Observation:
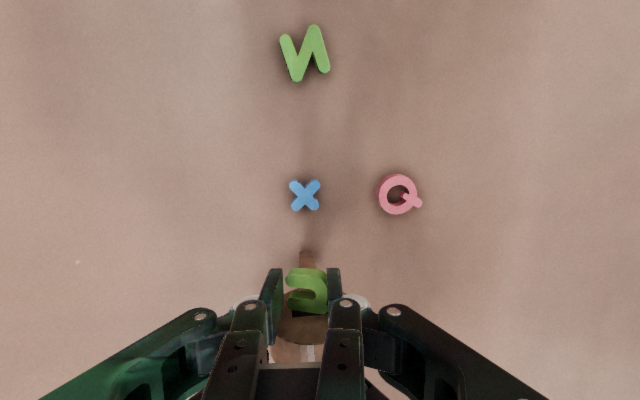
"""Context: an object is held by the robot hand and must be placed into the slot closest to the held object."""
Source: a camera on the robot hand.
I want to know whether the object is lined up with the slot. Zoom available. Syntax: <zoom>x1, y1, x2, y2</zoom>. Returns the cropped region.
<zoom>260, 240, 360, 340</zoom>
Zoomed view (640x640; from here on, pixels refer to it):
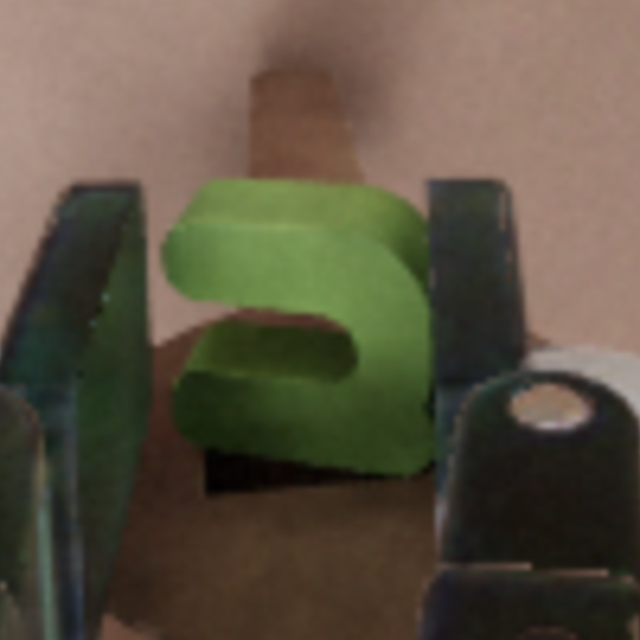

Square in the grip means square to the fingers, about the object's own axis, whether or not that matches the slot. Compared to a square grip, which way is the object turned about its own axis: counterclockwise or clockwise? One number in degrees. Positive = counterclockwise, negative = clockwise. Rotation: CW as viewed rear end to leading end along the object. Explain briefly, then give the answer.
Across its leading end, its midline runs from [209, 432] to [439, 450]
Square in the fingers, that would run from [203, 449] to [441, 433]
So it's rolled about 14° clockwise
Answer: -14

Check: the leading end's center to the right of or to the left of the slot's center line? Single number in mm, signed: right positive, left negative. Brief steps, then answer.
Leading end at [322, 441], slot at [340, 451]
Gap along the axis ≈ 2.4 mm
Pushed straight in, it lands at [323, 464]
Its miss has a component of 17.0 px left
Scale that way ≈ 11.13 px/mm
Offset = 17.0 / 11.13 = 1.5 mm
Answer: -1.5

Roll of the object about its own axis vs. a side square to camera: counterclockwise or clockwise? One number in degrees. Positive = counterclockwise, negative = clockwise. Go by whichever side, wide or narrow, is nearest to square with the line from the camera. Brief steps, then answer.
Across its leading end, its midline runs from [209, 432] to [439, 450]
Square to the camera, that would run from [203, 454] to [441, 428]
So it's rolled about 18° clockwise
Answer: -18

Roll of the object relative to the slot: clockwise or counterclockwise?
Clockwise

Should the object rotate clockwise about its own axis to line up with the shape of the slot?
No

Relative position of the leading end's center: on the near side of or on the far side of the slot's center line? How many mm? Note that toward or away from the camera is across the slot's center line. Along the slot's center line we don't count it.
1.7 mm to the near side
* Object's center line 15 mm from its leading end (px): [309, 289]
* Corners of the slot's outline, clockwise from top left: [199, 433], [470, 407], [486, 469], [200, 497]
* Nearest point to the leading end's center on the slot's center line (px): [339, 428]
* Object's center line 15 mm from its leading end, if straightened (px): [315, 291]
